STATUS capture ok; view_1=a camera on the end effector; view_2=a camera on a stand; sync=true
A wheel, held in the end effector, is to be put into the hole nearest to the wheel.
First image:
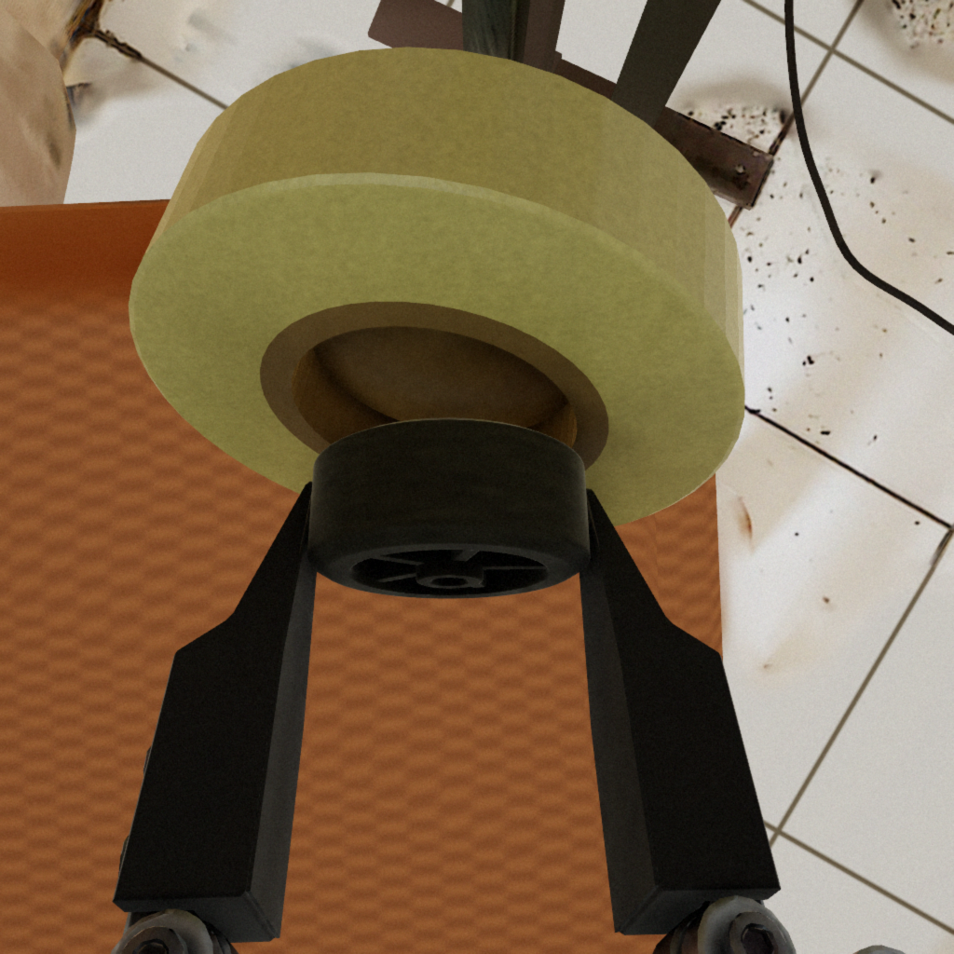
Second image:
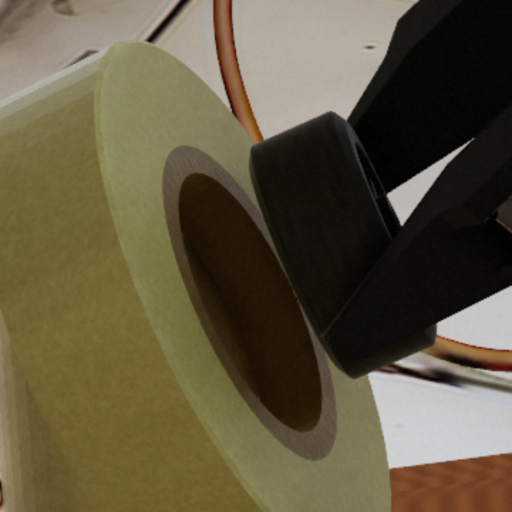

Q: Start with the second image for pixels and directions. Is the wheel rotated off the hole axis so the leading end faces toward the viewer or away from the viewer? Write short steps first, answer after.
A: Leading end at [289, 268]
10 mm back along its center line: [346, 243]
If it were straight, that would be at [343, 243]
The difference has a component of 3.5 px away from the viewer
At about 1.74 px/mm, that's 3.5 / 1.74 = 2.0 mm
Its tail end leans asin(2.0 / 10) = 12° that way, so its leading end points toward the viewer
Answer: toward
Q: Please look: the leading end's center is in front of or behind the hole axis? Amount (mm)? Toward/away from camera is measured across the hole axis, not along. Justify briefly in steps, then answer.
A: The second image: leading end at [289, 268], hole at [251, 301]
The first image: leading end at [449, 460], hole at [433, 419]
Let g be the gap along the axis, d the offset away from the second image's camera, and s the offset downward in the second image
s ≈ -2.2 mm
In the second image it looks 7.7 mm out along the axis: 0.95 g + 0.31 d = 7.7
In the first image it looks 3.7 mm across the axis (right is positive): 0.91 d - 0.42 s = 3.7
Solving: g = 7.1 mm, d = 3.1 mm
Answer: behind, 3.1 mm
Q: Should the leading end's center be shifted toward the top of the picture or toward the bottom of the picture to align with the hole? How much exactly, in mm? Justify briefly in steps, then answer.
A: Leading end at [289, 268], hole at [251, 301]
Gap along the axis ≈ 7.1 mm
Pushed straight in, it lands at [251, 286]
Its miss has a component of 14.0 px toward the top of the picture
Scale that way ≈ 6.23 px/mm
Offset = 14.0 / 6.23 = 2.2 mm
Answer: down, 2.2 mm
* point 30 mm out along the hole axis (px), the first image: [397, 598]
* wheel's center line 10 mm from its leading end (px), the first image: [449, 522]
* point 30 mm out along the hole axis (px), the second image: [416, 225]
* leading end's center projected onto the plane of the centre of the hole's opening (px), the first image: [457, 421]
